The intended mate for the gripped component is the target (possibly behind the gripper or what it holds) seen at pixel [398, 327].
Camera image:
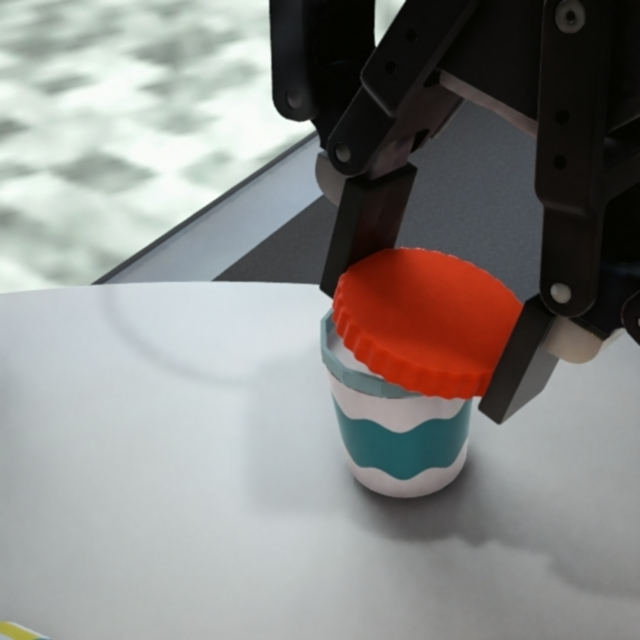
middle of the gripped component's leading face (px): [428, 329]
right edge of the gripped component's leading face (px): [524, 347]
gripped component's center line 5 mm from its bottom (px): [433, 315]
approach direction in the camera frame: [0.10, 0.77, 0.63]
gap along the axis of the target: 12.3 mm
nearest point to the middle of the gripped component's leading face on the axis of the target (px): [396, 292]
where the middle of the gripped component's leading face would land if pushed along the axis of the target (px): [429, 364]
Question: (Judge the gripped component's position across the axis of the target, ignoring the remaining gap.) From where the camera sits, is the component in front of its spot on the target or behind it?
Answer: in front
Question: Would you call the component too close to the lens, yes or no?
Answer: Yes
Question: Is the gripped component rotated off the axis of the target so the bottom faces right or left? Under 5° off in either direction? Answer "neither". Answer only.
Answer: left
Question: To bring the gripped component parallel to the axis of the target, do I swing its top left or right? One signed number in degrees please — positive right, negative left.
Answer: -17
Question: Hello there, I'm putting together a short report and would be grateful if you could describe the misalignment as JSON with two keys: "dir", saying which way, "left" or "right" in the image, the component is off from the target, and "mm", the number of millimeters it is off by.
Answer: {"dir": "right", "mm": 8.0}
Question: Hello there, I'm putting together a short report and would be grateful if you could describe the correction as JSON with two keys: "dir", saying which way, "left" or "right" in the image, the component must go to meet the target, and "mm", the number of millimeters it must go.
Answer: {"dir": "left", "mm": 8.0}
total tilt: 17°
